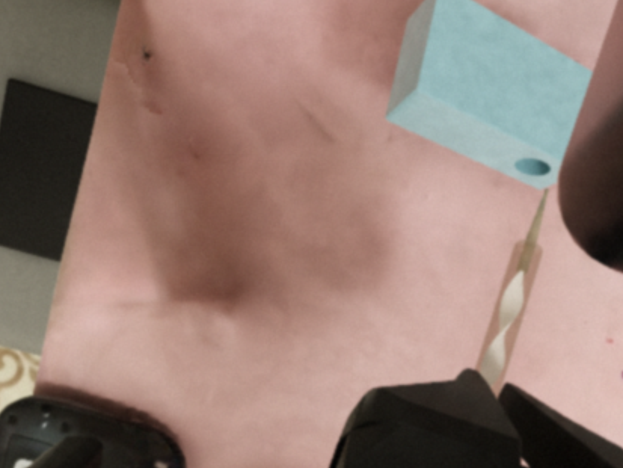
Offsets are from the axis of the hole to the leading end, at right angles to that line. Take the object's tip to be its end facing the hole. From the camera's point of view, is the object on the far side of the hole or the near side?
The far side
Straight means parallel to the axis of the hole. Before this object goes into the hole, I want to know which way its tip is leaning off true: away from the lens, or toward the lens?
Away from the lens
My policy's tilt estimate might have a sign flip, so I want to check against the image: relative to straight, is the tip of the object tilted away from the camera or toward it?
The tip is tilted away from the camera.
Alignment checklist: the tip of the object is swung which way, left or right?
right
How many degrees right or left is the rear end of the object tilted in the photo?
7° left.
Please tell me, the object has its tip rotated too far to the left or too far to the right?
Too far to the right.
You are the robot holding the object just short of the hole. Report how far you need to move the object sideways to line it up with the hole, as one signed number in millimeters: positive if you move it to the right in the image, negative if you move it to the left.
-5 mm
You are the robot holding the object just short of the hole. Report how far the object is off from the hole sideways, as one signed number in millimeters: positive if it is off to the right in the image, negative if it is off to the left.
+5 mm
